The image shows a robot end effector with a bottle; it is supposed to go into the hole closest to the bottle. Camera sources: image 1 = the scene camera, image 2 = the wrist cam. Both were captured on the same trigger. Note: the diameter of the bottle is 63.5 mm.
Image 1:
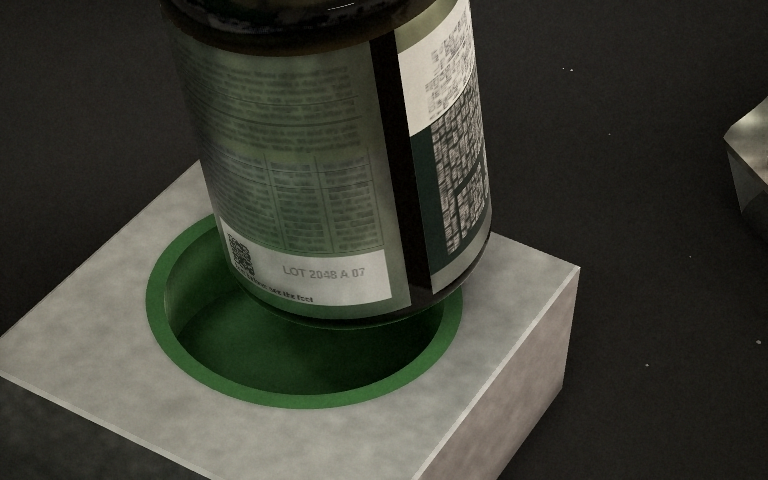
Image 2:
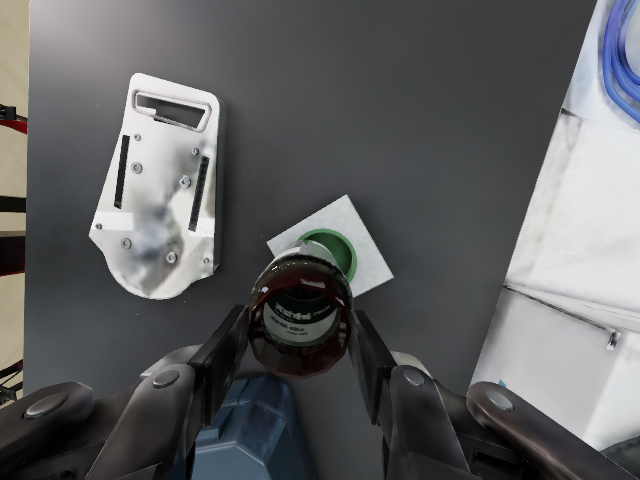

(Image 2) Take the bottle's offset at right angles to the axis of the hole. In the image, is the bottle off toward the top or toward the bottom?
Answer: Bottom
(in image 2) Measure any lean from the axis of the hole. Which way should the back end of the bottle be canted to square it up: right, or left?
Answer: It should be canted left.
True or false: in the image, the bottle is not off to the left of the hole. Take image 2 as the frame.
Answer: False
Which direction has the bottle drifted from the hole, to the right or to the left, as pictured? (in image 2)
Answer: It has drifted to the left.
